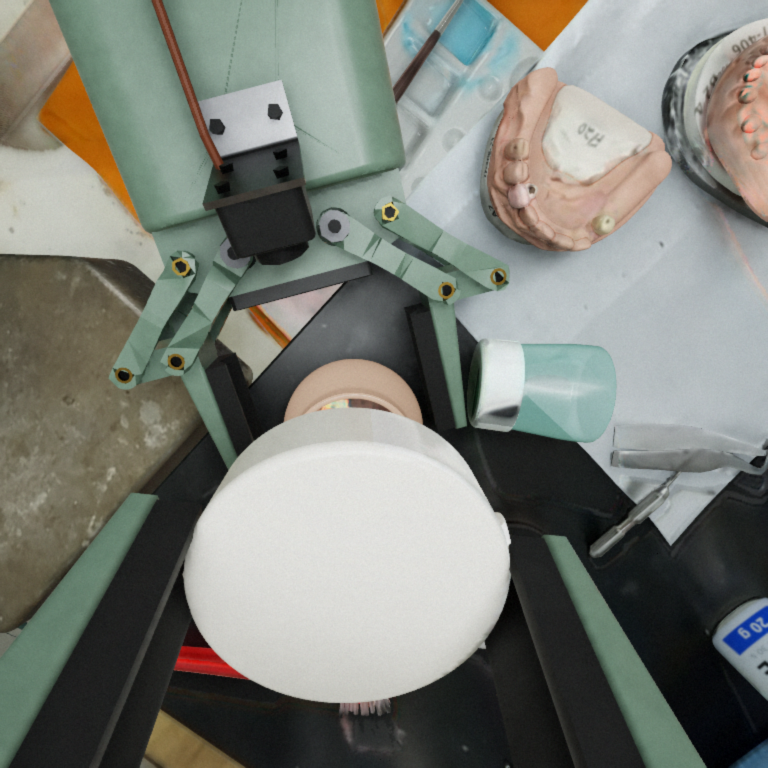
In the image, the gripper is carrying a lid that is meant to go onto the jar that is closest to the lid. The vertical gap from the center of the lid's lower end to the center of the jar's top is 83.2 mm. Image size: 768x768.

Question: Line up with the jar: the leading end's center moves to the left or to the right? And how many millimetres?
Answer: 0.4 mm right
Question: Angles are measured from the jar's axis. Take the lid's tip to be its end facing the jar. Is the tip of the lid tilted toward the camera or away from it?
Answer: toward
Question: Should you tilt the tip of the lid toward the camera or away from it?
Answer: away
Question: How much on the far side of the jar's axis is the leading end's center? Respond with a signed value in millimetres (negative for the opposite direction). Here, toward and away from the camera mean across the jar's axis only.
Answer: -13.9
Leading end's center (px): (351, 528)
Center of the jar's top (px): (353, 455)
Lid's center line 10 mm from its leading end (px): (350, 561)
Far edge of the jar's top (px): (352, 516)
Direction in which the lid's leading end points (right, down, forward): [-0.05, -0.36, 0.93]
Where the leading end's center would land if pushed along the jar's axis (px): (353, 420)
